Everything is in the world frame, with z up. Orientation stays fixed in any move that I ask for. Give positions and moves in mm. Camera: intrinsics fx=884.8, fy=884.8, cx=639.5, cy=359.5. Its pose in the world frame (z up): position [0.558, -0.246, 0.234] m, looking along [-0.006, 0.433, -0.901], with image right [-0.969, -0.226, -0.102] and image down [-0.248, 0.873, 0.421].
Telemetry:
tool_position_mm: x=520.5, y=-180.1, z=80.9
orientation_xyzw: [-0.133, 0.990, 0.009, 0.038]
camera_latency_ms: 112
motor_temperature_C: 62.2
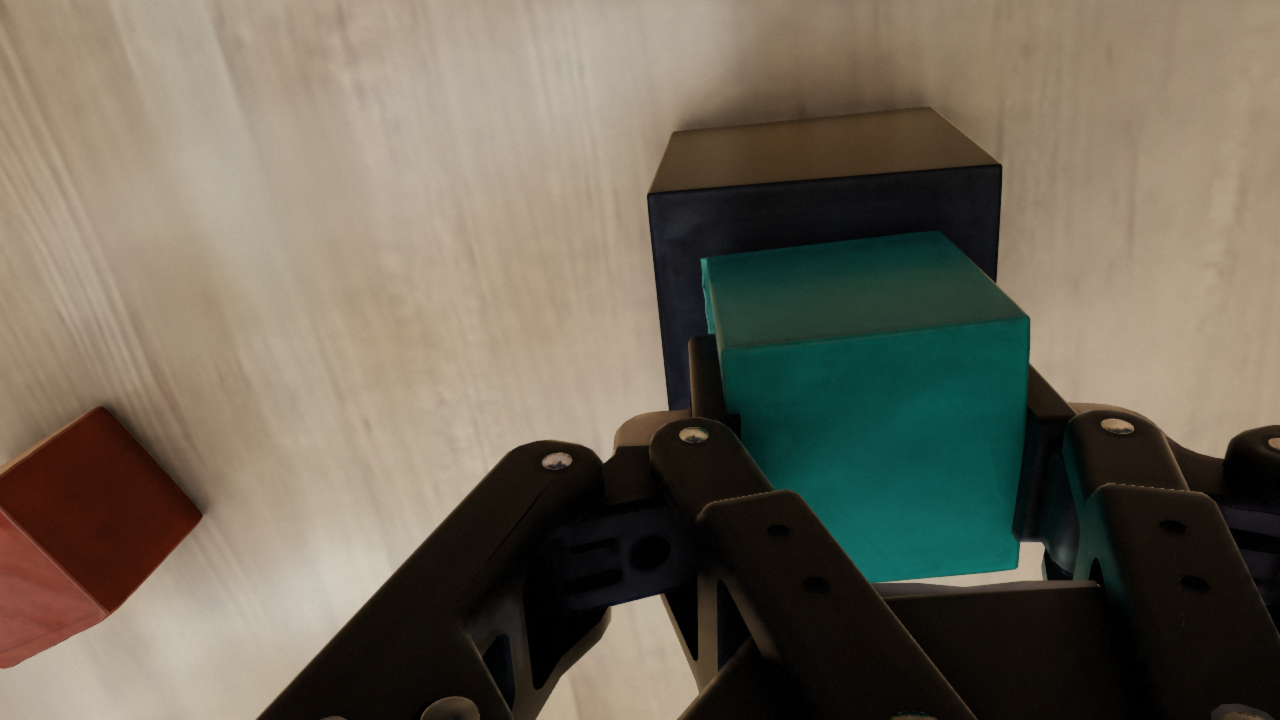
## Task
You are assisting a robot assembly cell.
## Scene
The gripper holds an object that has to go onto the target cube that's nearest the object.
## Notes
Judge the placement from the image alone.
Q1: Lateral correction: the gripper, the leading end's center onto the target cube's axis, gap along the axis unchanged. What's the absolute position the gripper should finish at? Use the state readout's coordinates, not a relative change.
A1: x=520.2, y=-180.8, z=80.9
